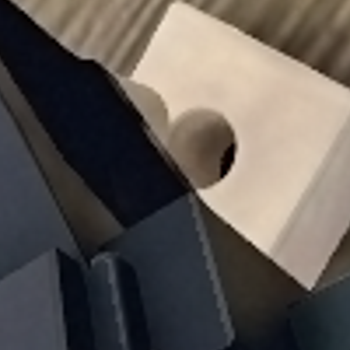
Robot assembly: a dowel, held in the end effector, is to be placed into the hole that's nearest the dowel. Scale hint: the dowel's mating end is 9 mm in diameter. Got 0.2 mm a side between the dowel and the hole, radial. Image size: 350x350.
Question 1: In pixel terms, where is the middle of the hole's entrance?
[197, 147]
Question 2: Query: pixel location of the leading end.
[132, 125]
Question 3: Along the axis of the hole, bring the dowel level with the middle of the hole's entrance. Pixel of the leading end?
[225, 159]
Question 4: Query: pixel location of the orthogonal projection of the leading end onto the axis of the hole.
[103, 112]
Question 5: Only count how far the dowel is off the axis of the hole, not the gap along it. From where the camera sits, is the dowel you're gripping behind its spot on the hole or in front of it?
In front
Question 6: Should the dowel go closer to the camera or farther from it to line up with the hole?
Farther
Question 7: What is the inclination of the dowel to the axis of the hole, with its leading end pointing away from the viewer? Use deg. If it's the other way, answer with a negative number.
4
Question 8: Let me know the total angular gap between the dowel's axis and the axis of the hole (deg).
4 deg
